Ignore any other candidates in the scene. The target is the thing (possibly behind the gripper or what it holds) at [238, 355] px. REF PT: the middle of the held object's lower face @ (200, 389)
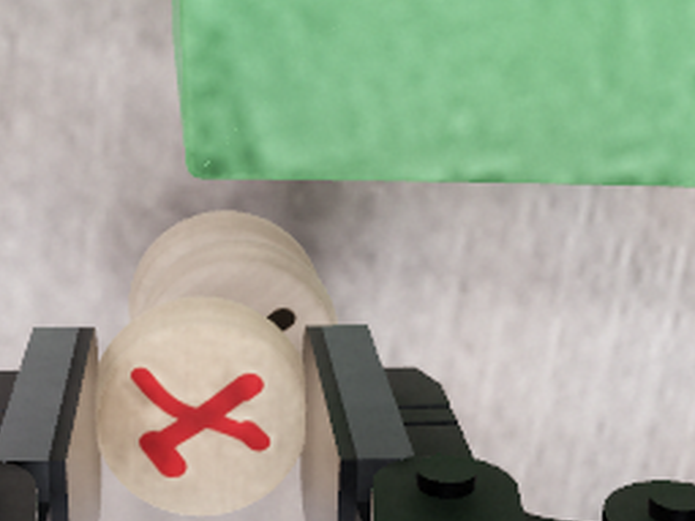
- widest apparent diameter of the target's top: 197 px
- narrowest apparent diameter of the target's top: 181 px
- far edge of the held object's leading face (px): (205, 481)
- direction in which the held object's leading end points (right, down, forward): [0.02, -0.33, 0.94]
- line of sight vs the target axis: 22°
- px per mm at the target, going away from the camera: 7.8
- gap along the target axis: 5.9 mm
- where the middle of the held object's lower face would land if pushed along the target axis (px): (200, 369)
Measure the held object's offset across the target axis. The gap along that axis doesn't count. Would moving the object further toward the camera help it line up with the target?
Yes
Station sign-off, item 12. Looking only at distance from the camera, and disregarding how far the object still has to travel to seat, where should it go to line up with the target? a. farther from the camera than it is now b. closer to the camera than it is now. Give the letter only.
b
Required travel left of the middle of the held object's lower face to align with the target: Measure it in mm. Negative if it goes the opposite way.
-4.6
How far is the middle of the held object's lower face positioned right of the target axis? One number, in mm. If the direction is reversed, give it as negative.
-4.6
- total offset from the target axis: 4.9 mm
